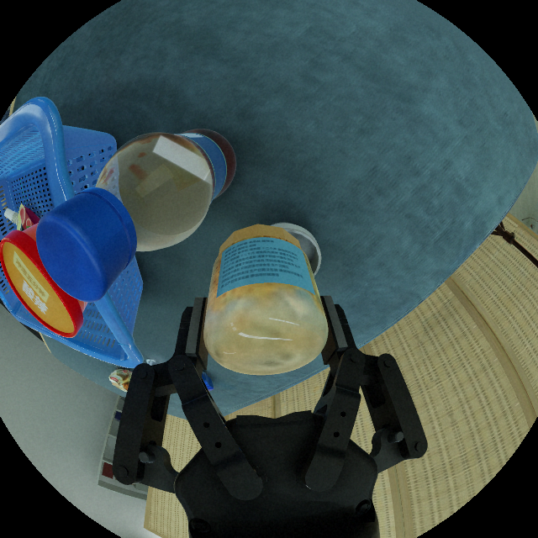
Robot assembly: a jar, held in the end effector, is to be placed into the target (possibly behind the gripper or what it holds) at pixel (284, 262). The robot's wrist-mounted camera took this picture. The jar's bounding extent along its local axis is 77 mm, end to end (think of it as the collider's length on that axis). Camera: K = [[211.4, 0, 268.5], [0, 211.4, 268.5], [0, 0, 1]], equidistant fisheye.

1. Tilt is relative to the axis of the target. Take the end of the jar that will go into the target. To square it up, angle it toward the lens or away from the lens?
Away from the lens
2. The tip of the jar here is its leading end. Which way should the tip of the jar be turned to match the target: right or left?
Right
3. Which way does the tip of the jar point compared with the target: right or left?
Left
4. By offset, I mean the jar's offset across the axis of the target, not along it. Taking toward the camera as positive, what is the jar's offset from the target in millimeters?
25.1 mm
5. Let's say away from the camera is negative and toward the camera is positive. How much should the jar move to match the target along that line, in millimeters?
-25.1 mm
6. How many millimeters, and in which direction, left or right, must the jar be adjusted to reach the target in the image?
19.3 mm, right
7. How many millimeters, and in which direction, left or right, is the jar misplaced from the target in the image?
19.3 mm, left
